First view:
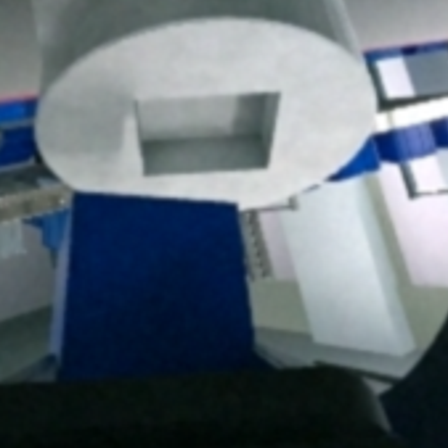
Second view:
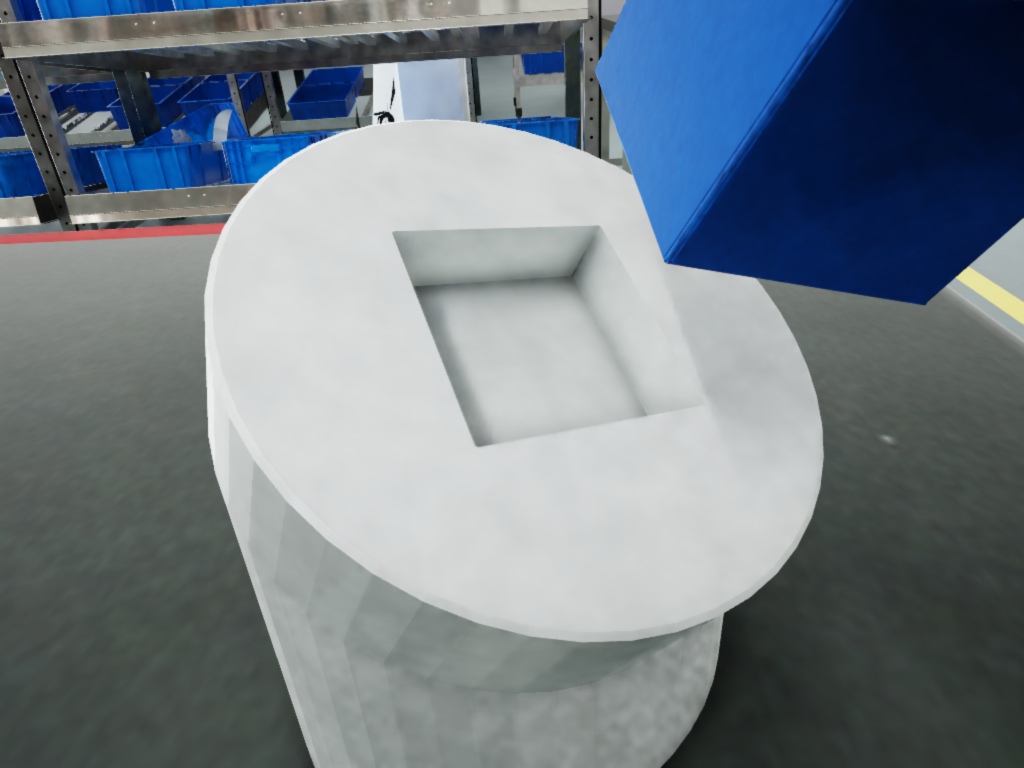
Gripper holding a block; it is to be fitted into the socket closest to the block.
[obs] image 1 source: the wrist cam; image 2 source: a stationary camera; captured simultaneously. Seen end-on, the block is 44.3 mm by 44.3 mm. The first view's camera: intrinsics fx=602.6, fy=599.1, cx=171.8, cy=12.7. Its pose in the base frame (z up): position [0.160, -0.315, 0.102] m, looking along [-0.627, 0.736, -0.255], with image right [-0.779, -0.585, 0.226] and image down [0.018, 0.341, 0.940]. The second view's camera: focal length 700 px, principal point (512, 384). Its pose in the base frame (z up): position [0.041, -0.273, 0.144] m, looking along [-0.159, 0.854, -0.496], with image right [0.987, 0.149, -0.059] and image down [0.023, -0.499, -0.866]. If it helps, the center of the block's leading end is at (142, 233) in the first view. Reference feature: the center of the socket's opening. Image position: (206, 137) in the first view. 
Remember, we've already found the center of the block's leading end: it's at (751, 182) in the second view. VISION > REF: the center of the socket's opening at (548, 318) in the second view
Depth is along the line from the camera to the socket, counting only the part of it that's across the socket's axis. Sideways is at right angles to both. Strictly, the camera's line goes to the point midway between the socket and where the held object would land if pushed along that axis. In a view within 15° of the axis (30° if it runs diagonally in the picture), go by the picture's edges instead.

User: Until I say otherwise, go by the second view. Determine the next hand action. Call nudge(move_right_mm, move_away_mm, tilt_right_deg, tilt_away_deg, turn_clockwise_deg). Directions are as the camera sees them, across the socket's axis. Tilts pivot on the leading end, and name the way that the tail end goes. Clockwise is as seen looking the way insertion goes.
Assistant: nudge(-16.1, -14.9, 0, -1, -14)
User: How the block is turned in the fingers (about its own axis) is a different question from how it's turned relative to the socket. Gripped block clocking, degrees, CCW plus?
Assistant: -12°
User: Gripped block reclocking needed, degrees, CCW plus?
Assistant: +12°
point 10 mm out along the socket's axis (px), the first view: (209, 163)
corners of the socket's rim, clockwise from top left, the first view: (134, 99), (281, 91), (268, 169), (142, 176)
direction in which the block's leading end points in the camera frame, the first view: [-0.04, -0.71, 0.70]
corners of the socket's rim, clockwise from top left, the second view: (391, 231), (600, 225), (705, 405), (475, 447)
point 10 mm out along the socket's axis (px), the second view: (569, 279)
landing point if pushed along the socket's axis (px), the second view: (652, 319)
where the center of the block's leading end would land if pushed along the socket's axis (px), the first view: (140, 136)
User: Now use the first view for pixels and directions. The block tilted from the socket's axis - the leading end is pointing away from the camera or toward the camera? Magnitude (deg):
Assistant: 1 deg toward
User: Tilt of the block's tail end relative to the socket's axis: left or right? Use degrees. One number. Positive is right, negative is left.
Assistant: -1
